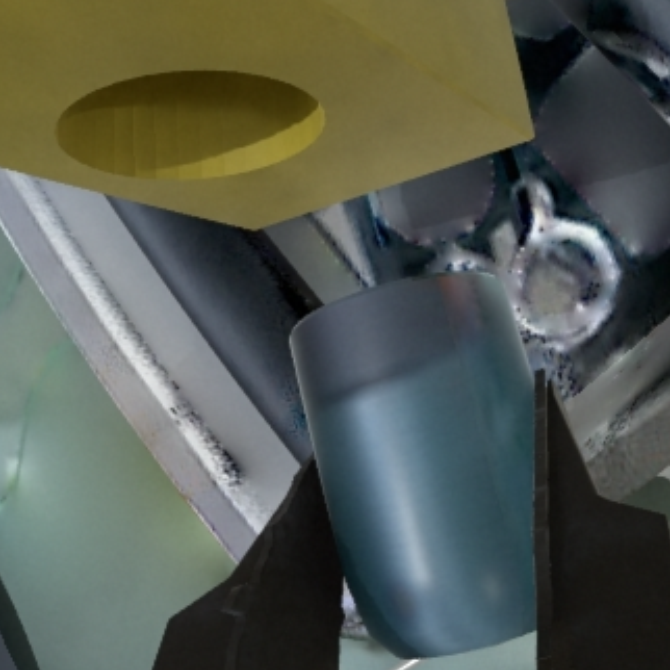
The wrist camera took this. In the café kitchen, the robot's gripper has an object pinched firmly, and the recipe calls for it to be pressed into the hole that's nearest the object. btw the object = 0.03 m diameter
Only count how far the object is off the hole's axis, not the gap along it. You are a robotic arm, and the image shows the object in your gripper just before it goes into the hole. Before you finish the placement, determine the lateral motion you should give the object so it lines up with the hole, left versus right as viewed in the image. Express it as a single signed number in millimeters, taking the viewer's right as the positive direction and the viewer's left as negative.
-24.6 mm
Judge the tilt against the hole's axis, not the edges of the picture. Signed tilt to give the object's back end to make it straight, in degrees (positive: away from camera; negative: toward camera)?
+6°
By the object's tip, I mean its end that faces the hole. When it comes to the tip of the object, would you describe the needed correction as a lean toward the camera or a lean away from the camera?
Toward
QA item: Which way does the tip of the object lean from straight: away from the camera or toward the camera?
The tip leans 6° away from the camera.
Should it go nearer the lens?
Yes
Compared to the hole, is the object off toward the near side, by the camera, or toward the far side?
Toward the far side, 11.8 mm.
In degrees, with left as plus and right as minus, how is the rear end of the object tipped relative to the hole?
-6°
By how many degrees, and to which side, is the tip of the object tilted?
6° to the left
